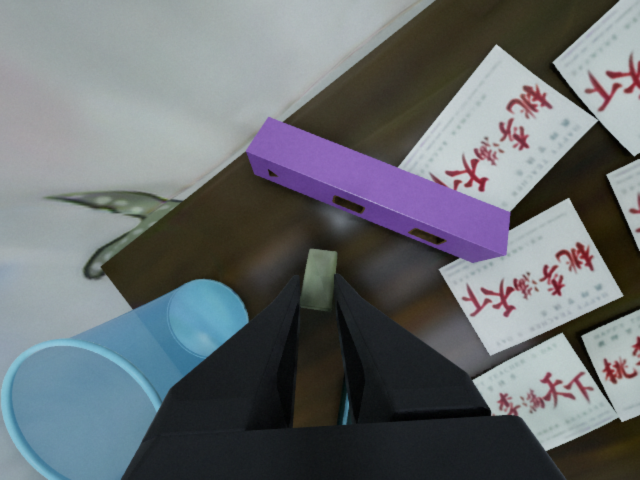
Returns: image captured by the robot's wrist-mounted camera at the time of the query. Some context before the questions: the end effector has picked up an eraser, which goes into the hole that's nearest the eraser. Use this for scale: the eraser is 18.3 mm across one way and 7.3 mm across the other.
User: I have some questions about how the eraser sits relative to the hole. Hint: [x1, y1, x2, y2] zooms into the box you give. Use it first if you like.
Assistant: [240, 160, 420, 340]
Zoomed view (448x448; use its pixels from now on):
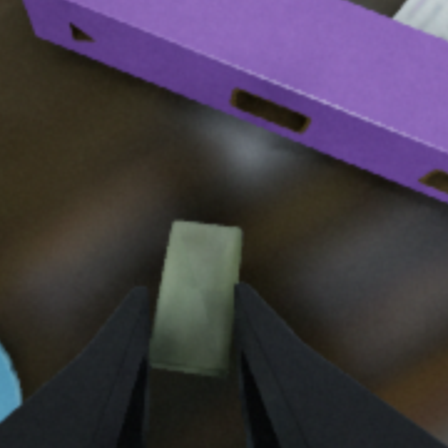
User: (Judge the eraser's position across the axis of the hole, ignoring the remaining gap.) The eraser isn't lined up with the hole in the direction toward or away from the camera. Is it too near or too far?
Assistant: Too far
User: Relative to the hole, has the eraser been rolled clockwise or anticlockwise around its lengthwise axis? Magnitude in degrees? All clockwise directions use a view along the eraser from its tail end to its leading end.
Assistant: 9° anticlockwise
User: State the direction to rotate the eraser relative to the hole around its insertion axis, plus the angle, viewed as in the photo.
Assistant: clockwise, 9°
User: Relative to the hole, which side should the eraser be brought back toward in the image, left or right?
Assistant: Right
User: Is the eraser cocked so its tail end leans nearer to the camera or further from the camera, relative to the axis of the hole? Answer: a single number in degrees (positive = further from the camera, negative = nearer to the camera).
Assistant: -13
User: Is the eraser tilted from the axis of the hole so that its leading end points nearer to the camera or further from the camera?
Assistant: Further
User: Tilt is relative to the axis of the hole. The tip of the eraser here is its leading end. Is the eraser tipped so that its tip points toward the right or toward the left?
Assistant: Its tip points toward the left.
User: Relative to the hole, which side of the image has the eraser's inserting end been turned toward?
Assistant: Left
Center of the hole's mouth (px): (269, 111)
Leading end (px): (207, 228)
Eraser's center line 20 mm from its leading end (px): (197, 301)
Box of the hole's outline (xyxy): [232, 89, 308, 132]
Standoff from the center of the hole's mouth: 36.6 mm
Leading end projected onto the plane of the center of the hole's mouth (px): (255, 113)
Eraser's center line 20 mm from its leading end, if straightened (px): (178, 300)
